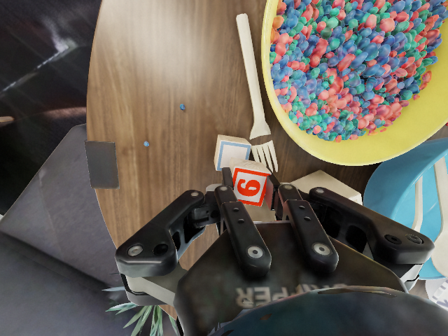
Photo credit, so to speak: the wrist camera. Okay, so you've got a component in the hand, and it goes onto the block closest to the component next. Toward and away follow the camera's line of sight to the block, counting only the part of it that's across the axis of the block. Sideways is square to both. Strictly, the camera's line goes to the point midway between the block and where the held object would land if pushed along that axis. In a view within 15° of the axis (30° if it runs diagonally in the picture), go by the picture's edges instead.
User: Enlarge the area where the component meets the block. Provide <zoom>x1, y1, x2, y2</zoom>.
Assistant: <zoom>180, 110, 280, 210</zoom>
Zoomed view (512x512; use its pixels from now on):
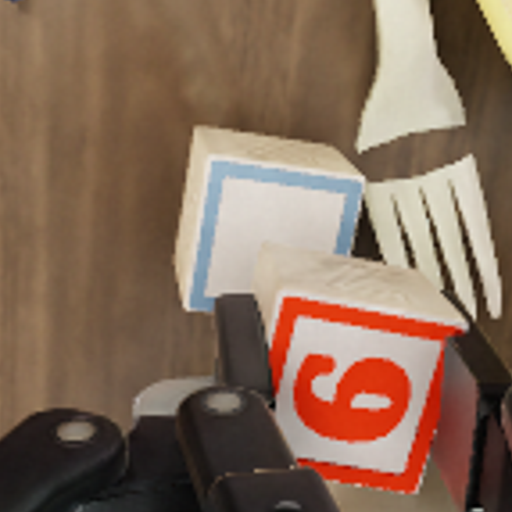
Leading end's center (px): [322, 332]
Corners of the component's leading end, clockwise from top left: [259, 238], [424, 269], [381, 420], [224, 394]
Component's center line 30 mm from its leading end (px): [353, 398]
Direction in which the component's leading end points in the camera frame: [-0.06, -0.30, 0.95]
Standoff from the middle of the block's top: 7.7 mm
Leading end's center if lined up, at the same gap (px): [282, 259]
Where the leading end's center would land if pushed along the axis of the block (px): [314, 317]
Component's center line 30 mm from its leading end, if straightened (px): [364, 404]
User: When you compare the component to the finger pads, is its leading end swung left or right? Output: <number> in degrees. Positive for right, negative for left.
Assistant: -0.2
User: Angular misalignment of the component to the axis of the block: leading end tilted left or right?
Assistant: Right
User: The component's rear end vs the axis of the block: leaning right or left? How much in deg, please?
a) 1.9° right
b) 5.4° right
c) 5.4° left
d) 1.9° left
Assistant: d
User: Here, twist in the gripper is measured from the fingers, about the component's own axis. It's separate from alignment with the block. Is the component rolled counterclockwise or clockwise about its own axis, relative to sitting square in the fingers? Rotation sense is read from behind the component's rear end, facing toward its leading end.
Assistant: Clockwise
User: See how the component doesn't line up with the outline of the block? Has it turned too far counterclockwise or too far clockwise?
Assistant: clockwise
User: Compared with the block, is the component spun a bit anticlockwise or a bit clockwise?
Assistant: clockwise
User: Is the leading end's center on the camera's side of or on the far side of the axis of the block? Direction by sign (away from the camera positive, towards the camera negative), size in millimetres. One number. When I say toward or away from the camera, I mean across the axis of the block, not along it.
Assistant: 16.3
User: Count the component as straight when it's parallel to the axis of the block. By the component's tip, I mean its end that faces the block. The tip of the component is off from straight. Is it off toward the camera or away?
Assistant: away
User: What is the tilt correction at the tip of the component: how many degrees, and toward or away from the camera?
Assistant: 3.6° toward the camera
